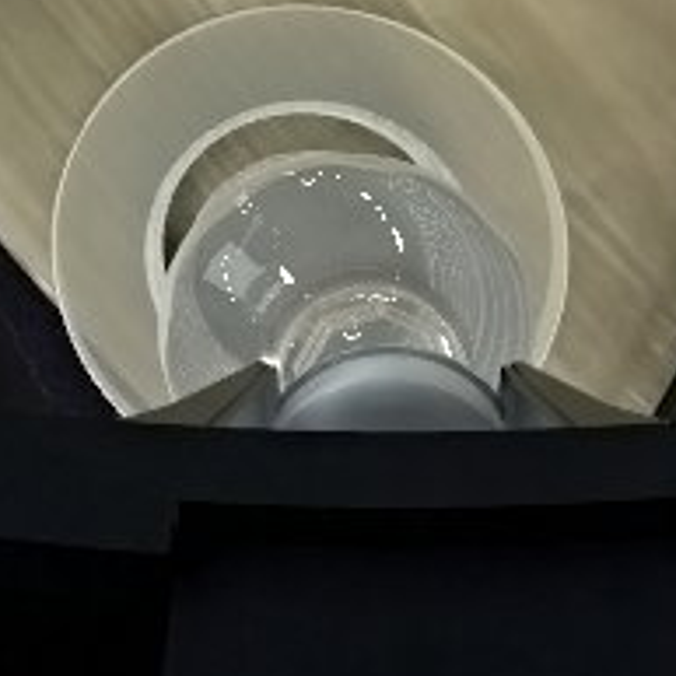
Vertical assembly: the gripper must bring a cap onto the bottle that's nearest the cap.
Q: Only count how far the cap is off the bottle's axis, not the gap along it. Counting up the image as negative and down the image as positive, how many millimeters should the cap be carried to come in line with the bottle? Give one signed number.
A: -3.3 mm

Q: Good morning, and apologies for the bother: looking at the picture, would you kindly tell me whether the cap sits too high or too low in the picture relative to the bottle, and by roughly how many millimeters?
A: Too low, by 3.3 mm

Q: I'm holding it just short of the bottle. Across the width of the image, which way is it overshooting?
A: To the left.

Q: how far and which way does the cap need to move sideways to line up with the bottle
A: 2.0 mm right

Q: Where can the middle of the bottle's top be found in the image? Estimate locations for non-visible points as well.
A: (377, 383)

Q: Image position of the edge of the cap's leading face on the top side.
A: (388, 343)

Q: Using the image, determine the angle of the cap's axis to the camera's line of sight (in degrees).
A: 19°

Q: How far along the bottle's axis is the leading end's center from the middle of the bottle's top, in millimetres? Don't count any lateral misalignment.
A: Hard to tell from nearly end-on: roughly 31 to 52 mm. A side view would help.

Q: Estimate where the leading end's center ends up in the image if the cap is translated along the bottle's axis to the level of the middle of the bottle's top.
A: (361, 406)
